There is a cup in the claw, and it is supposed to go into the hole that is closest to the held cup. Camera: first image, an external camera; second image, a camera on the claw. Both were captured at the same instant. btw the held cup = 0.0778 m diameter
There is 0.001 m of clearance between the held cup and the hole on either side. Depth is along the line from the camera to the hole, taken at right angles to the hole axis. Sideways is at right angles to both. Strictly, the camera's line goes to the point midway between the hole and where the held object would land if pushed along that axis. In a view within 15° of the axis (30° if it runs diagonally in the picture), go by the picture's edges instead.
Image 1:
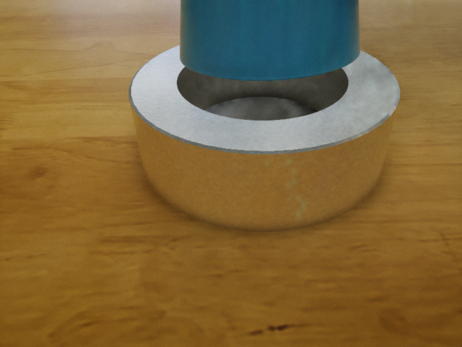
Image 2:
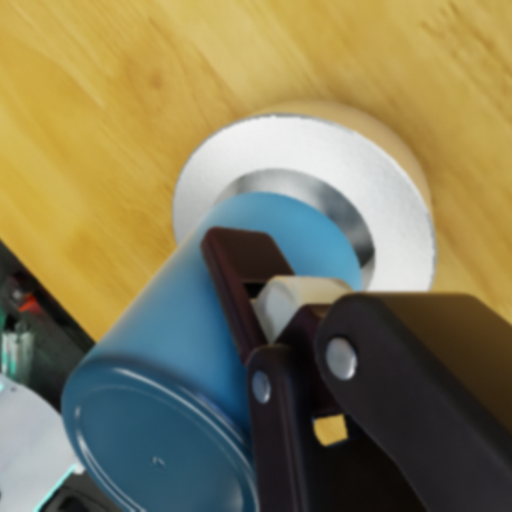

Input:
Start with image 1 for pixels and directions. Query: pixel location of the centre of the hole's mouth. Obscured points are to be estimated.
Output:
(261, 76)

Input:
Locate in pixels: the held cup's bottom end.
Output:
(268, 50)

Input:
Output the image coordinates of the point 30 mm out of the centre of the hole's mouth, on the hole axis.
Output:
(262, 11)

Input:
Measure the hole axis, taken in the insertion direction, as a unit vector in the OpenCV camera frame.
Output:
[0.03, 0.78, 0.62]

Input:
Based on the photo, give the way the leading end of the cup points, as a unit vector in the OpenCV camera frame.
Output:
[0.06, 0.84, 0.53]

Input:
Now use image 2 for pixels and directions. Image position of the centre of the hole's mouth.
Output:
(283, 251)

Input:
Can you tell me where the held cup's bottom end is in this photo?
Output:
(268, 277)

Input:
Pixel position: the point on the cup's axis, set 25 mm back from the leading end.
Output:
(248, 310)

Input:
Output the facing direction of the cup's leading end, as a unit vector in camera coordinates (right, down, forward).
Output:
[0.35, -0.33, 0.88]

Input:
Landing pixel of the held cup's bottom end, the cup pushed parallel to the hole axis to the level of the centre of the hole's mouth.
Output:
(279, 259)

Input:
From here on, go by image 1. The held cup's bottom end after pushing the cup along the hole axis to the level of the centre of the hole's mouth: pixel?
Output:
(267, 81)

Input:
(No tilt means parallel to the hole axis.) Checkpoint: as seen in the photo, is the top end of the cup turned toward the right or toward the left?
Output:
left

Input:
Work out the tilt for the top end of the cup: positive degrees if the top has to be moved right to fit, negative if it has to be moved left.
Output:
+2°

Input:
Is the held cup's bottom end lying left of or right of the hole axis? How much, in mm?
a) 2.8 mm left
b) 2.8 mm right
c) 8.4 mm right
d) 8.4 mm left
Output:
b

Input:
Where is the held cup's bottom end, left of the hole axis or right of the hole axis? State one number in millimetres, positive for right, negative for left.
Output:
2.8

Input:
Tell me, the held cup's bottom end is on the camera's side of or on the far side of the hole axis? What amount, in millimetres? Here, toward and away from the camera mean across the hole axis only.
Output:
4.9 mm to the camera's side

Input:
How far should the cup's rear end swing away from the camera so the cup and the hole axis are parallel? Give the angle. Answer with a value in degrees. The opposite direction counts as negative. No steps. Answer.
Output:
-6

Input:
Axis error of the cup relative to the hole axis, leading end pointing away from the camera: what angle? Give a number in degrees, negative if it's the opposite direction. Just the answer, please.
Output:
-6

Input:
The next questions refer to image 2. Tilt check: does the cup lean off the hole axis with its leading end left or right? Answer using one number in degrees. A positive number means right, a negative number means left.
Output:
-1

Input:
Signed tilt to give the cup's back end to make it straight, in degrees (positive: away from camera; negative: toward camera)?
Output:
+6°
